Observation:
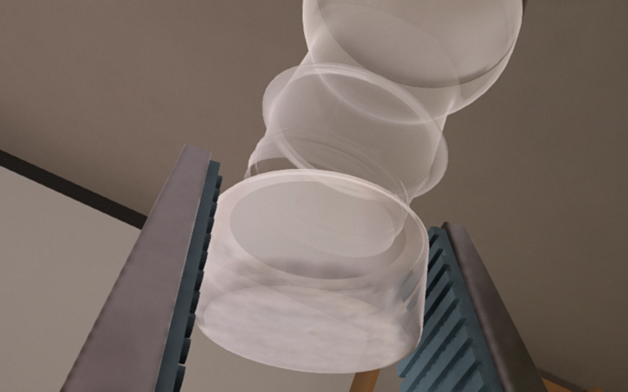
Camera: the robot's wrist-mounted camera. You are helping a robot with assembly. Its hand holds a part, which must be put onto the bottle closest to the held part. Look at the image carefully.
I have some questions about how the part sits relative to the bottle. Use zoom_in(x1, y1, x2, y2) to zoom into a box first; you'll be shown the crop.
zoom_in(140, 12, 520, 392)
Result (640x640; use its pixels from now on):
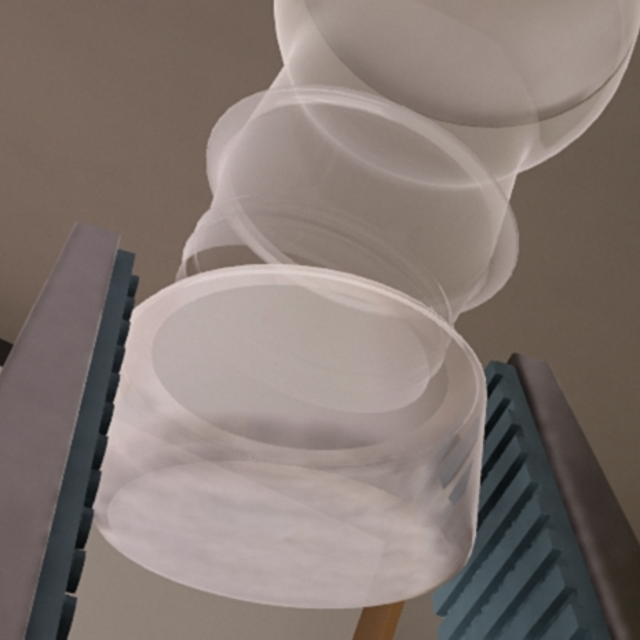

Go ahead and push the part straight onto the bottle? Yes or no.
No. Swing the part's rear end 14° left and 7° farther from the camera, pivoting on its leading end. Move the part 2 mm left. Then push it straight on.

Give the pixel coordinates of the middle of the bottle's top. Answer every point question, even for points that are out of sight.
(308, 316)

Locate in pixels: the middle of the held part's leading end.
(298, 377)

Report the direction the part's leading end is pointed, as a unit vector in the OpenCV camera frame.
[0.11, -0.80, 0.60]

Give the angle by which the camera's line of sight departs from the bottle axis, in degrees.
60°

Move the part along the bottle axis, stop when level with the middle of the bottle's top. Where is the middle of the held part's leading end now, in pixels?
(322, 321)

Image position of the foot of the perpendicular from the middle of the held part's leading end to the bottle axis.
(282, 371)

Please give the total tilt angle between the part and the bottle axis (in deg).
16°
